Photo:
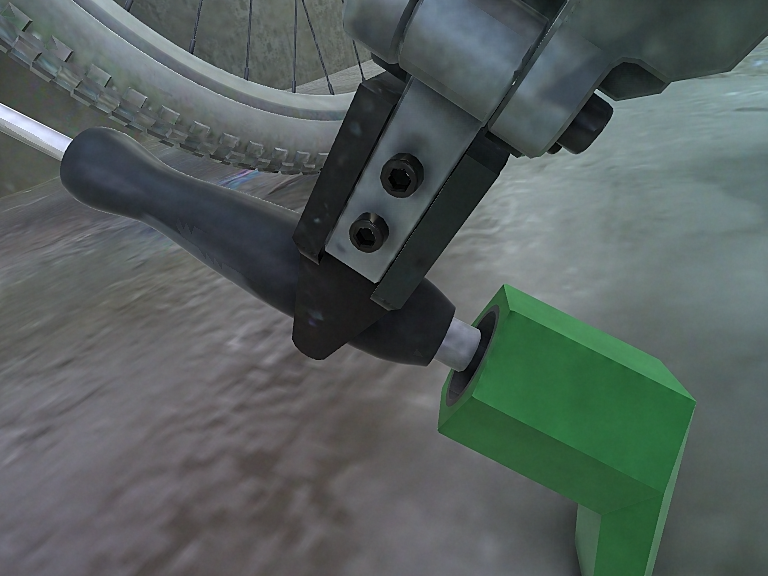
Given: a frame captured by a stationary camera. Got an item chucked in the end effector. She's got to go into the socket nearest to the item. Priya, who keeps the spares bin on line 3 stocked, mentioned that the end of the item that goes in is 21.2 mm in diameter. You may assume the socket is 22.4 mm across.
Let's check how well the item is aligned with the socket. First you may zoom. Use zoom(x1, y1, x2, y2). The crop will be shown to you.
zoom(170, 110, 600, 540)
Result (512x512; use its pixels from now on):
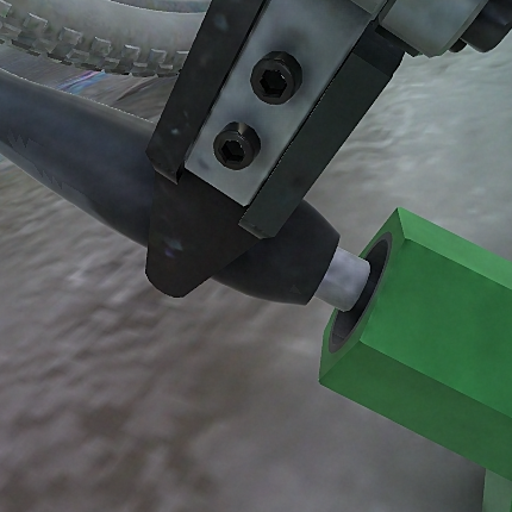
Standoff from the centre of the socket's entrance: 1.2 mm
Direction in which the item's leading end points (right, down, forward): [0.90, 0.44, -0.03]
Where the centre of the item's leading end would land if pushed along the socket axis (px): (364, 290)
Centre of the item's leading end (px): (358, 287)
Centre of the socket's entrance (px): (358, 291)
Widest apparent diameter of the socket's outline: 117 px
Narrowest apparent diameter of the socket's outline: 24 px
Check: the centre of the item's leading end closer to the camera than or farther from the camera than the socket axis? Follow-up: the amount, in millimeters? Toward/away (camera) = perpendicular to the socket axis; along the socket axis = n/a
Closer, 3.9 mm
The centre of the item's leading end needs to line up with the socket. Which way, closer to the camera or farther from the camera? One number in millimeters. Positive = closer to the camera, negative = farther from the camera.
-3.9
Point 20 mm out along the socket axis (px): (266, 244)
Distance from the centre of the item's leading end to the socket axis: 4.0 mm
